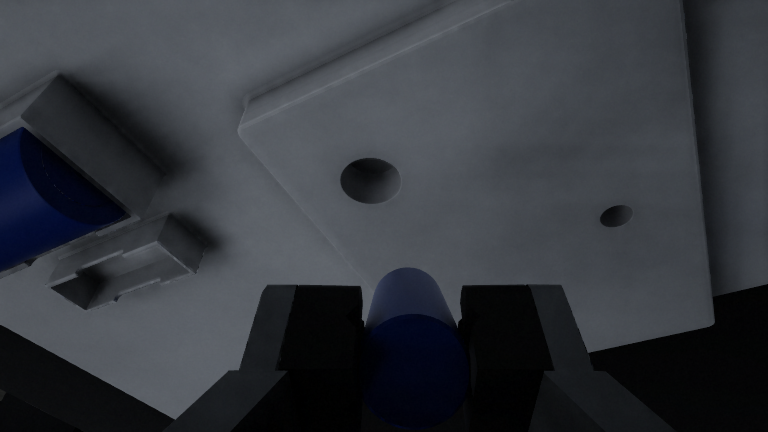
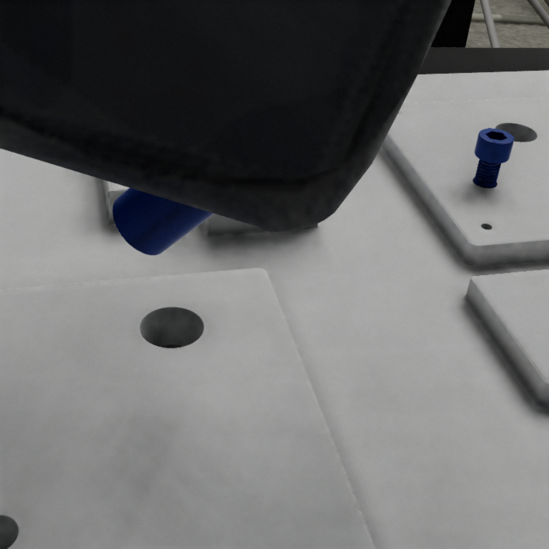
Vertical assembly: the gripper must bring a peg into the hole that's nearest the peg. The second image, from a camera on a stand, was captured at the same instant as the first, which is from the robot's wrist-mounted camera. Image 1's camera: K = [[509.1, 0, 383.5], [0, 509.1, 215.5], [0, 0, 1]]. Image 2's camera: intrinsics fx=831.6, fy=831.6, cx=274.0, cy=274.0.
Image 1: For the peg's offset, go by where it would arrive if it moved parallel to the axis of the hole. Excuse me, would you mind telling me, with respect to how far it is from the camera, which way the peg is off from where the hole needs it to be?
Too far from the camera
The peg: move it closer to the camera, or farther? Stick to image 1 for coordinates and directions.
Closer
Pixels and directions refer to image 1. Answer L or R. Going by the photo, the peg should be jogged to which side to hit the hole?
L
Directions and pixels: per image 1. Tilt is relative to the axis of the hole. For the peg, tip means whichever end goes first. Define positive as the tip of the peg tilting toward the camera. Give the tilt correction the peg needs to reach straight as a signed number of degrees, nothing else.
43
